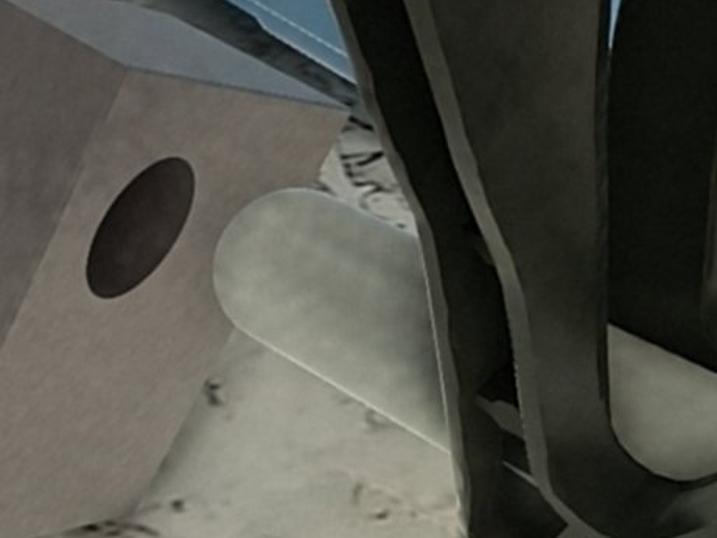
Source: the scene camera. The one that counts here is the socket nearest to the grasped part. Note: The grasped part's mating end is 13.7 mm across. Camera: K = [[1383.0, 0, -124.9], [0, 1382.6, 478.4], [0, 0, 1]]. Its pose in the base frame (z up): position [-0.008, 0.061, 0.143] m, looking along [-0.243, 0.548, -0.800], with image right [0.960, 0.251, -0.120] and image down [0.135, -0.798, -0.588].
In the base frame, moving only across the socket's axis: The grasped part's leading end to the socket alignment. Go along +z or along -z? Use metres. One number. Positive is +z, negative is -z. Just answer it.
-0.0039
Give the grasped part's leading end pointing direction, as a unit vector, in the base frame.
[-0.84, 0.54, -0.05]
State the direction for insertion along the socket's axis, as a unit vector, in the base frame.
[-0.82, 0.57, 0.00]
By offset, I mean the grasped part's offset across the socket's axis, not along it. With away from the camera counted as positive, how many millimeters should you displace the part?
1.9 mm
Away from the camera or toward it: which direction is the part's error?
Toward the camera.
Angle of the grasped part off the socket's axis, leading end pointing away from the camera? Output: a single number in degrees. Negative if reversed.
1
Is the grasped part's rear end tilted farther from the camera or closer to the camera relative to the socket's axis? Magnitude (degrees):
1° closer
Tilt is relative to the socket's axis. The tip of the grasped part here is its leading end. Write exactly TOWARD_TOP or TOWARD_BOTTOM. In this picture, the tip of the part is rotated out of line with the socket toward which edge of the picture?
TOWARD_BOTTOM
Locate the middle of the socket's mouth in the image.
(141, 229)
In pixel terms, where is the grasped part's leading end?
(231, 235)
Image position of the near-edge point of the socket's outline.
(107, 210)
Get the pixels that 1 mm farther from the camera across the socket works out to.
5.0
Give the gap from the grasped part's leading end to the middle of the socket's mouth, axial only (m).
0.0090
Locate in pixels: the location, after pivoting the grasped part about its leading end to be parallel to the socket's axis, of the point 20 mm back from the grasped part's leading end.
(420, 350)
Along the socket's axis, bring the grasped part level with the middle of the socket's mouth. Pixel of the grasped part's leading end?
(155, 189)
